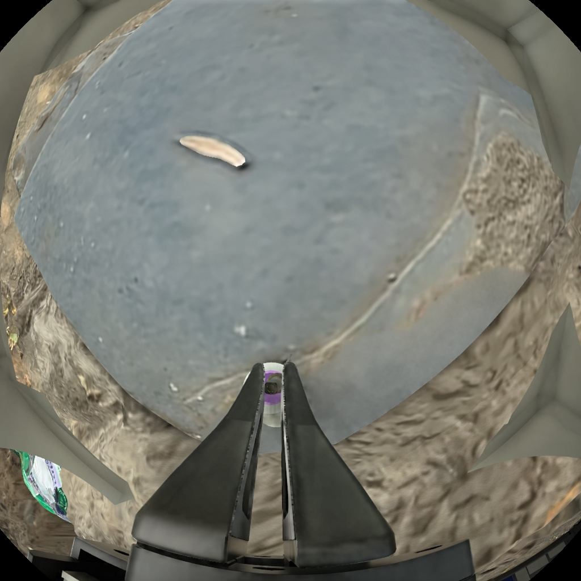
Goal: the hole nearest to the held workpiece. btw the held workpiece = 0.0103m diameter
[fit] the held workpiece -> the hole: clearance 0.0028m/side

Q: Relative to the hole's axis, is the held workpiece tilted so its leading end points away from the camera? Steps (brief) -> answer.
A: Leading end at (277, 382)
20 mm back along its center line: (271, 387)
If it were straight, that would be at (273, 366)
The difference has a component of 18.2 px toward the camera
At about 2.22 px/mm, that's 18.2 / 2.22 = 8.2 mm
Its back end leans asin(8.2 / 20) = 24° that way, so its leading end points away from the camera
Answer: Yes
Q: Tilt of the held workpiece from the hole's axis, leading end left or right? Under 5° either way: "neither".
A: Right
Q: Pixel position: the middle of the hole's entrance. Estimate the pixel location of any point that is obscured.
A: (270, 387)
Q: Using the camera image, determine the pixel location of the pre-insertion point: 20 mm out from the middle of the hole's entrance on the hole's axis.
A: (265, 372)
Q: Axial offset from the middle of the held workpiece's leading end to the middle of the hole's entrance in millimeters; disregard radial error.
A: 2.4 mm
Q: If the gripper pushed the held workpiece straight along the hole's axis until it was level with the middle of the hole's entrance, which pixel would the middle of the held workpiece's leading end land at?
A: (277, 384)
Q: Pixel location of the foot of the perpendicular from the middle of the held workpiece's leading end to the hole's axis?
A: (269, 385)
